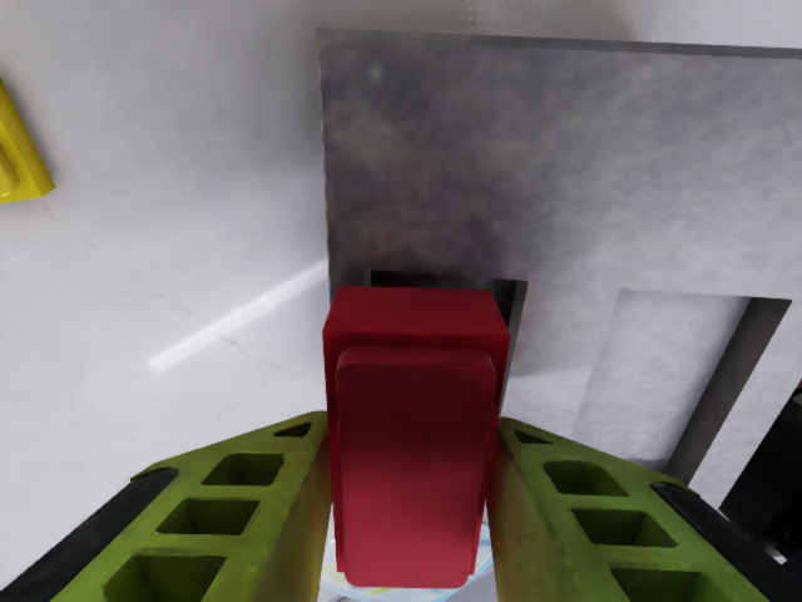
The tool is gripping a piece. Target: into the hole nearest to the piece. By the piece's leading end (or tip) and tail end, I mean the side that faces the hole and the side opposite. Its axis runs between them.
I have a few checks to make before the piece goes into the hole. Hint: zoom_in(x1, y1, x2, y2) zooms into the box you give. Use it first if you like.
zoom_in(200, 152, 650, 602)
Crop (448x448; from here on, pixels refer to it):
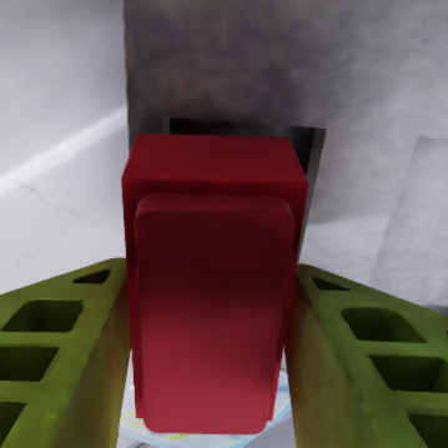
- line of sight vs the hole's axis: 41°
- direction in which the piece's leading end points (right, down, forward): [0.00, -0.43, 0.90]
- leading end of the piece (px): (207, 256)

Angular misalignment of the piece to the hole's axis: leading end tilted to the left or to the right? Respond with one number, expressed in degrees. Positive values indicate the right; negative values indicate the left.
-4

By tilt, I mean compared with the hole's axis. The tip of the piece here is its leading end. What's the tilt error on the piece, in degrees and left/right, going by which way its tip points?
4° left

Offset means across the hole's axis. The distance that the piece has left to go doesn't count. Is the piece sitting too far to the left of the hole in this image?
Yes

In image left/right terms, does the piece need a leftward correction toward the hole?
No
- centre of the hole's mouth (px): (232, 240)

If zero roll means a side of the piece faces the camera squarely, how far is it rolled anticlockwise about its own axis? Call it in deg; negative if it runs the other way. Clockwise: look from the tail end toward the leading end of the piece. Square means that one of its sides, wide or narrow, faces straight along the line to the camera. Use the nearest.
-3

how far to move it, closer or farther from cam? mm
farther, 2.3 mm
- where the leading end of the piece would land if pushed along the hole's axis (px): (209, 231)
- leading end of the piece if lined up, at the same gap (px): (231, 265)

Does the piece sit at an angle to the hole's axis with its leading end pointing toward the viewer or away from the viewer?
away

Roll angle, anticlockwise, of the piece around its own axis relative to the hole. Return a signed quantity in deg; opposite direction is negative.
+1
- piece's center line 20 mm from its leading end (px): (208, 322)
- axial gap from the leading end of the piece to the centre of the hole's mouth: 9.1 mm
